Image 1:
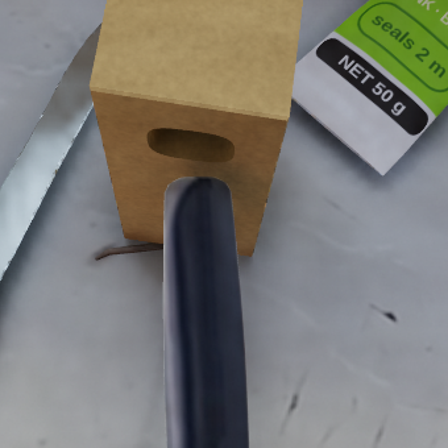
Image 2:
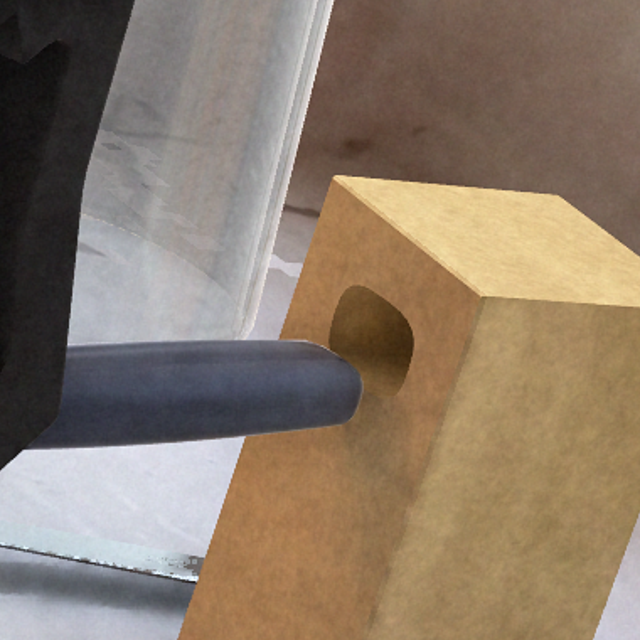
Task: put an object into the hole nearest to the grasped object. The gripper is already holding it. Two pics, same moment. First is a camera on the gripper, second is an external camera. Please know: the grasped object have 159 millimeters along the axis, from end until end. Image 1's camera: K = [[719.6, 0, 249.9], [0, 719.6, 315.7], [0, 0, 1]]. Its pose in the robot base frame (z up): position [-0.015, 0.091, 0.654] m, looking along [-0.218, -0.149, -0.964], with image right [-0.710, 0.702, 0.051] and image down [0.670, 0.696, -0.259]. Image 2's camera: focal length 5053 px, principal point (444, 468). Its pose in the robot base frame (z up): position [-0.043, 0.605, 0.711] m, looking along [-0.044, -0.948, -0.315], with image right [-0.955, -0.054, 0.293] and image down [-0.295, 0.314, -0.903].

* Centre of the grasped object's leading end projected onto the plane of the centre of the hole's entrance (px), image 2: (367, 382)
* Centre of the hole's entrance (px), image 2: (370, 341)
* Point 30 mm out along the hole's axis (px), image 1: (166, 304)
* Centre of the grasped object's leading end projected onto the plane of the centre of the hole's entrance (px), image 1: (200, 159)
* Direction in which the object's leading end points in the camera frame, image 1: [-0.05, -0.97, 0.24]
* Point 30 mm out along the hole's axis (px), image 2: (160, 328)

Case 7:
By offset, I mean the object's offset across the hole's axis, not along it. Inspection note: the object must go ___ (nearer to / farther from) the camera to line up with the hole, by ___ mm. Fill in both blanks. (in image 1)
Nearer to, 4 mm

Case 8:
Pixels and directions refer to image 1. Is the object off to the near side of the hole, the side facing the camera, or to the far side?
far
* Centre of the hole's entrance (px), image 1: (190, 146)
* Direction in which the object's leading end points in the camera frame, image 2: [0.68, -0.06, 0.73]
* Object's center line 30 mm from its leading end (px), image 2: (152, 393)
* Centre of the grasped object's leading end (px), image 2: (339, 381)
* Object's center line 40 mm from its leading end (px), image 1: (205, 394)
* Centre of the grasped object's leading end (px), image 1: (197, 179)

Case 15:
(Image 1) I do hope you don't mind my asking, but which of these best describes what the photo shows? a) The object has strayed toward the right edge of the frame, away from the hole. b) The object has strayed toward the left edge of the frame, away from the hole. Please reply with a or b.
a

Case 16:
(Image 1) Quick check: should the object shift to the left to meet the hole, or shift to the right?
It should shift to the left.
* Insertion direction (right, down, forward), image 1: [0.12, -0.96, 0.26]

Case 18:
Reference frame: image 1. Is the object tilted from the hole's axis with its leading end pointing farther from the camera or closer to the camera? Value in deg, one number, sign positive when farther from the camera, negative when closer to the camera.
-0.2

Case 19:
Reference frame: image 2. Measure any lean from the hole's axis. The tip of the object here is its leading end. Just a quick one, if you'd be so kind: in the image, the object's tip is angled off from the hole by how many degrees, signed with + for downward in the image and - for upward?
-4.8°

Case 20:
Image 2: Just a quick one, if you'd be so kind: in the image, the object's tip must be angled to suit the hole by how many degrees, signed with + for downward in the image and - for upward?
+4.8°
